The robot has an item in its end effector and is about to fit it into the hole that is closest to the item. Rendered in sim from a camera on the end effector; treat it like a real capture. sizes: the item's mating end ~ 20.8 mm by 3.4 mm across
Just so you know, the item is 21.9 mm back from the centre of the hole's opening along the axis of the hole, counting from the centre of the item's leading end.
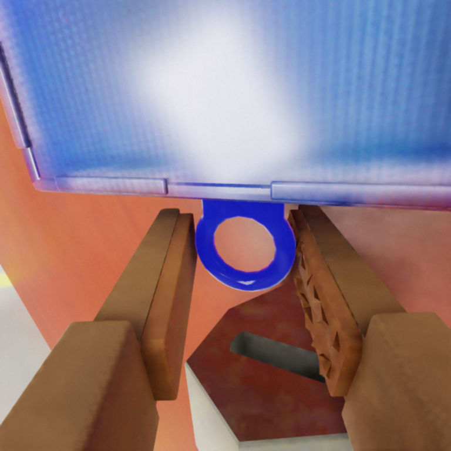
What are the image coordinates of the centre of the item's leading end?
(244, 288)
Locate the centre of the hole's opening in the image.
(278, 354)
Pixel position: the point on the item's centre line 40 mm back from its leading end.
(238, 83)
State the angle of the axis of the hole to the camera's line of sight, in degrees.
47 deg
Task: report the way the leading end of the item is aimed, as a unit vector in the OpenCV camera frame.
[0.05, 0.92, 0.38]
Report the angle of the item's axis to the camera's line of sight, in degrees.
55 deg
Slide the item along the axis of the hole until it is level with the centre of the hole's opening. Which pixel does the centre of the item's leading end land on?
(248, 367)
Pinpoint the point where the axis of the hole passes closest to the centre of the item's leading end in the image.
(278, 277)
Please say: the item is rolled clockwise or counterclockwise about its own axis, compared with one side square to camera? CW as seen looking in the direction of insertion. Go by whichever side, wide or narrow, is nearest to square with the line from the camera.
clockwise
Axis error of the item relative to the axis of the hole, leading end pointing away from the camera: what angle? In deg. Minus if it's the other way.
+3
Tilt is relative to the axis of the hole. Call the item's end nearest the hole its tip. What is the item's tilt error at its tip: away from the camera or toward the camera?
The tip is off by 3° away from the camera.
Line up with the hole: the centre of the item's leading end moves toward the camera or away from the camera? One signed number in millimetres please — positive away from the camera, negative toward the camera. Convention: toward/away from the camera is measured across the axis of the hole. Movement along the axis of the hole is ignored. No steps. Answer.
+4.7
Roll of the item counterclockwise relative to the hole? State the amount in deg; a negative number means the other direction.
+9
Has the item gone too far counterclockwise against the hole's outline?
Yes
